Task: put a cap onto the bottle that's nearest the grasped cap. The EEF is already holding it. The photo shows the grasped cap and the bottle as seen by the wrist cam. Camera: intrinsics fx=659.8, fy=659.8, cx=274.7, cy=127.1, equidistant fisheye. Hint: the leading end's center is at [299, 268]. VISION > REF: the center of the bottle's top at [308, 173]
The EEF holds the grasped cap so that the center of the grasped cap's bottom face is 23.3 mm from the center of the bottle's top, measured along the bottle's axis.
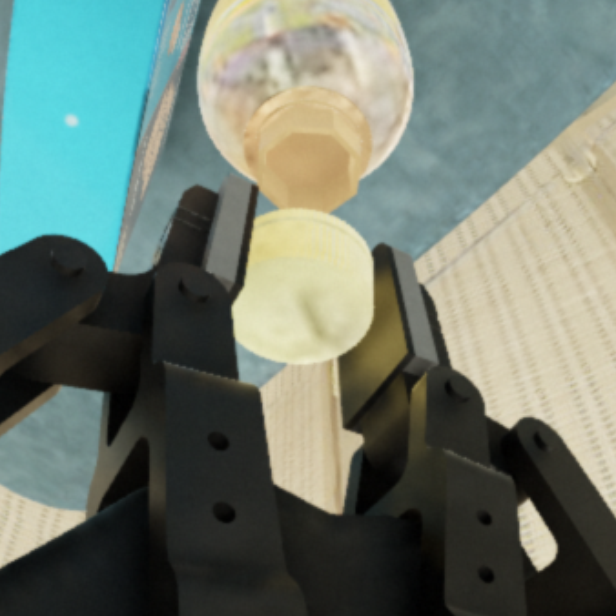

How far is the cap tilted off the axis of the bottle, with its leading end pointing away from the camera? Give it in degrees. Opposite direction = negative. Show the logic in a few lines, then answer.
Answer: If it were straight, the cap would be seen about 39° from end-on
It's seen about 40° from end-on
Its tail end leans 40 - 39 = 1° farther from the camera, so its leading end points closer to the camera
So: -1
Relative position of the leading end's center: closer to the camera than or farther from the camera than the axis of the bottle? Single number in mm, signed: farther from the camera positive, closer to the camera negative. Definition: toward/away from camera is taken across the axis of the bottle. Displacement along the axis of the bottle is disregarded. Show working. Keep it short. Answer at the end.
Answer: Leading end at [299, 268], bottle at [308, 173]
Gap along the axis ≈ 23.3 mm
Pushed straight on, it lands at [300, 206]
Its miss has a component of 33.0 px farther from the camera
Scale that way ≈ 3.65 px/mm
Offset = 33.0 / 3.65 = 9.0 mm
So: 9.0
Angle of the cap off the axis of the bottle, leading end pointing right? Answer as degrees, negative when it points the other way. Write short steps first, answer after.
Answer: Leading end at [299, 268]
10 mm back along its center line: [296, 300]
If it were straight, that would be at [298, 300]
The difference has a component of 2.6 px left
At about 5.16 px/mm, that's 2.6 / 5.16 = 0.5 mm
Its tail end leans asin(0.5 / 10) = 3° that way, so its leading end points right
So: 3
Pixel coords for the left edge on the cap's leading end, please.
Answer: [226, 265]
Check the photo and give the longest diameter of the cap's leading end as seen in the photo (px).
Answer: 147
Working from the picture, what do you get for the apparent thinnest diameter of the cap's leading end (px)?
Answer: 113
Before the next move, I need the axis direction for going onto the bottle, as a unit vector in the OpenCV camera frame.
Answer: [0.04, -0.45, 0.89]
